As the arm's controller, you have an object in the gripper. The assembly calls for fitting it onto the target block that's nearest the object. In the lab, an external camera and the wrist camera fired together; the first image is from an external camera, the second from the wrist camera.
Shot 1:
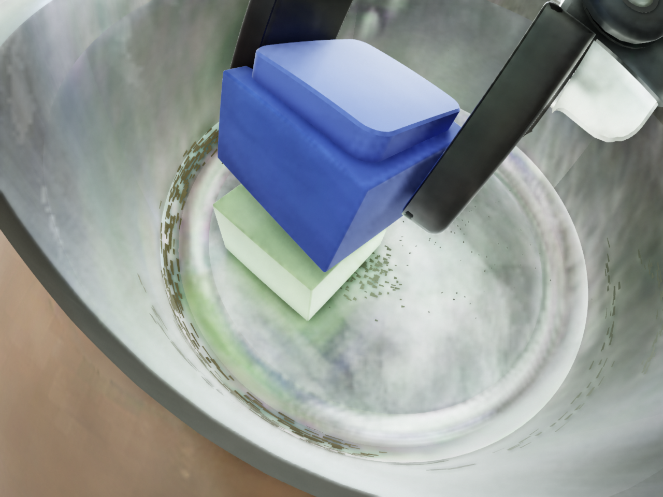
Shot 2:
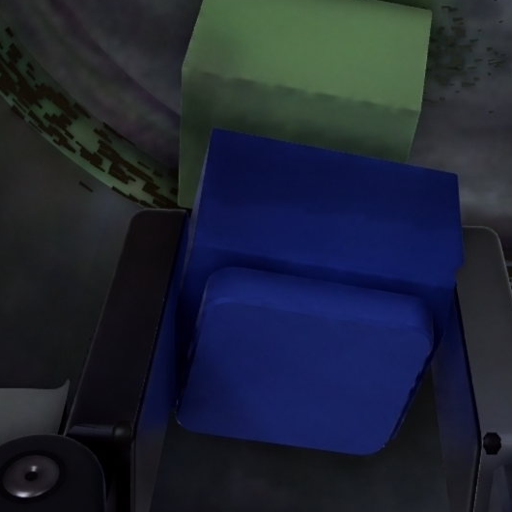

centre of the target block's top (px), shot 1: (306, 201)
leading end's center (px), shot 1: (326, 177)
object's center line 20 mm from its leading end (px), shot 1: (358, 91)
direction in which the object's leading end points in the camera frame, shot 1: [-0.27, 0.55, 0.79]
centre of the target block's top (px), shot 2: (291, 162)
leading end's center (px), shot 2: (310, 232)
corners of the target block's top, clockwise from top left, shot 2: (180, 65), (423, 109), (385, 246), (175, 209)
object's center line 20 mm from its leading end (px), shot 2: (301, 358)
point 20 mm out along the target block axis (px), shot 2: (265, 285)
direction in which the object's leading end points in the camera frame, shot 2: [-0.02, -0.63, 0.78]
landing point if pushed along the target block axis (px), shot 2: (322, 167)
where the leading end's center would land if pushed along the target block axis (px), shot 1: (321, 211)

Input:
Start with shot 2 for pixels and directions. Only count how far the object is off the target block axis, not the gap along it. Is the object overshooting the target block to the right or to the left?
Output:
right

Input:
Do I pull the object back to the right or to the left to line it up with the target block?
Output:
left

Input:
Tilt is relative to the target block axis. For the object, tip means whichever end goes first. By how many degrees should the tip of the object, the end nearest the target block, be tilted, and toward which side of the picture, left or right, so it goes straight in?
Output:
5° to the right

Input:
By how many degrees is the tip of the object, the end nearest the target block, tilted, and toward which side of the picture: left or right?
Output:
5° to the left

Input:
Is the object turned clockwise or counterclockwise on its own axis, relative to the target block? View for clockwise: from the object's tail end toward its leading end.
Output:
clockwise

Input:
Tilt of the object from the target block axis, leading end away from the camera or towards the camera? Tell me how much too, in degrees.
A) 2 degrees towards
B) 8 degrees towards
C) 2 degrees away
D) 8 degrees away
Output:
D

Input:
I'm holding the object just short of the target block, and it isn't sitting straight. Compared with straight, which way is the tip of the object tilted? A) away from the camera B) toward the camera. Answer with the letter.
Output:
A

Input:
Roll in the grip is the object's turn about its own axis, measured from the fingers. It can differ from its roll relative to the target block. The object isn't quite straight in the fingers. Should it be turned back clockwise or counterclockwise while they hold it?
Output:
It should be turned back counterclockwise, 10 degrees.

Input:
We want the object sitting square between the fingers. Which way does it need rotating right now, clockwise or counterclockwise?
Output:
It needs rotating counterclockwise, by 10°.
